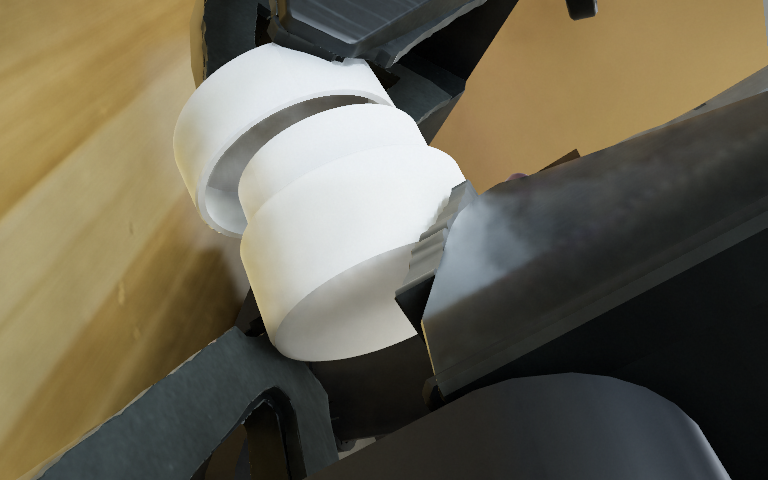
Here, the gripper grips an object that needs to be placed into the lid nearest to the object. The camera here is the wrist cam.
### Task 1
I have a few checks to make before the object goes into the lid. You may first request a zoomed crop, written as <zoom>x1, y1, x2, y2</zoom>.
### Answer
<zoom>120, 40, 530, 450</zoom>
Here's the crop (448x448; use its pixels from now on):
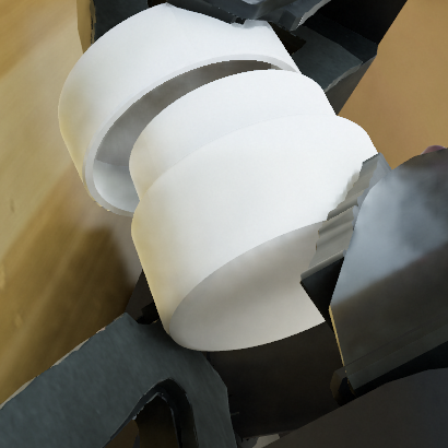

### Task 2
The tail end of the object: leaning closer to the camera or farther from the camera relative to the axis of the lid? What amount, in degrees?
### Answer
1° farther

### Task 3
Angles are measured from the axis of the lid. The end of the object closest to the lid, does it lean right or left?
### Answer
It leans right.

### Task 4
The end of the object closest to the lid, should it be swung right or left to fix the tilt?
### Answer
It should be swung left.

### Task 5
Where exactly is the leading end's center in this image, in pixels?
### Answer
(231,141)

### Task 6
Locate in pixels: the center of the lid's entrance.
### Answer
(201,143)

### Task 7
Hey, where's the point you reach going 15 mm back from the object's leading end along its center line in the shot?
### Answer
(270,231)

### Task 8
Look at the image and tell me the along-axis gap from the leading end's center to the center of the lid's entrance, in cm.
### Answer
0.2

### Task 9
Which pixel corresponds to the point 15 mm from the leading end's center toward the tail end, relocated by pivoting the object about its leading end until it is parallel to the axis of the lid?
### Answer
(279,226)

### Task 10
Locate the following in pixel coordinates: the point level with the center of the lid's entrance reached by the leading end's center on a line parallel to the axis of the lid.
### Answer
(225,132)
